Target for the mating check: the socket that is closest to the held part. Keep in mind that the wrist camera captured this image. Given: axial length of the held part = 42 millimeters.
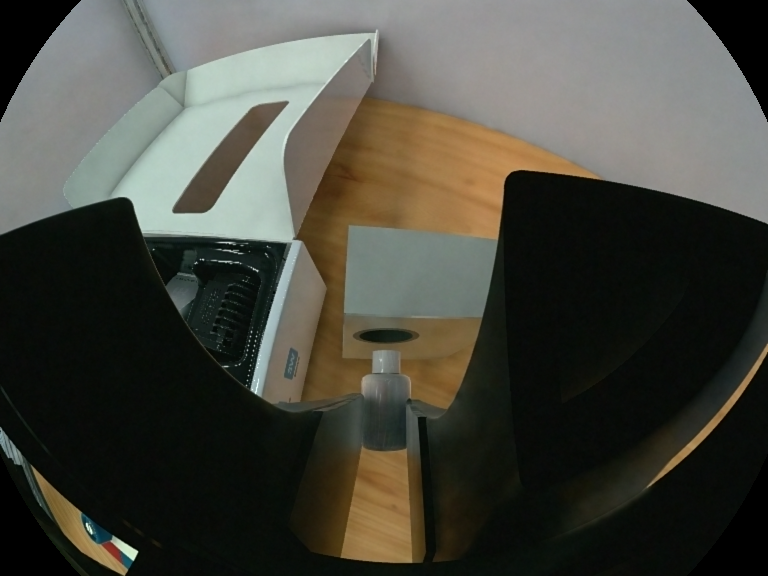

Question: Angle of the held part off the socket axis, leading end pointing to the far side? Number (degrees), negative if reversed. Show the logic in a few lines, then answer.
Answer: If it were straight, the held part would be seen about 79° from end-on
It's seen about 83° from end-on
Its tail end leans 83 - 79 = 4° to the far side, so its leading end points to the near side
Answer: -4

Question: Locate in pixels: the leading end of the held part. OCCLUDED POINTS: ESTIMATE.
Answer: (386, 351)

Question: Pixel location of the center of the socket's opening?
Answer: (386, 336)

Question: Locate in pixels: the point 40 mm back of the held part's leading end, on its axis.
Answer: (385, 444)

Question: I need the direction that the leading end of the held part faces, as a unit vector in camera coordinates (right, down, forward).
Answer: [0.01, -0.94, 0.34]

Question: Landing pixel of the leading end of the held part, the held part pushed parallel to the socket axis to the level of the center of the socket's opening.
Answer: (386, 338)

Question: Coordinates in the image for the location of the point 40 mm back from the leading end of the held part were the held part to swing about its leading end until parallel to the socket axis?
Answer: (387, 445)
